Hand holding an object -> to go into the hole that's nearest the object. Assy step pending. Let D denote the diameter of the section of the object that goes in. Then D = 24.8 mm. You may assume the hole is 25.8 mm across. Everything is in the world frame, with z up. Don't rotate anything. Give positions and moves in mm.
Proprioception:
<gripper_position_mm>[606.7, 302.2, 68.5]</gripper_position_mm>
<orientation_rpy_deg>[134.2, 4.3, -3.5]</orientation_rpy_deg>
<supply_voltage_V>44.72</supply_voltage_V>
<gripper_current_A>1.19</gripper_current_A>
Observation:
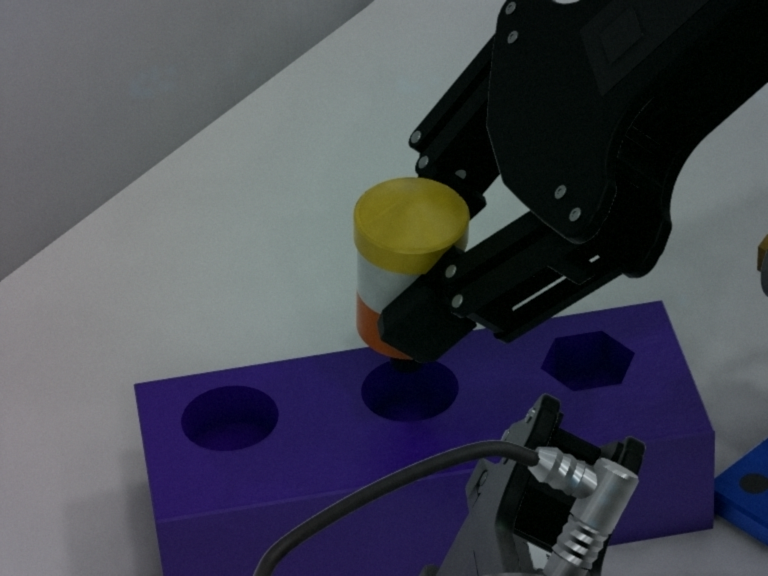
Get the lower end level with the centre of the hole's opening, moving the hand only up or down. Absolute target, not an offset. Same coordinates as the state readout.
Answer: [606.7, 302.2, 59.1]
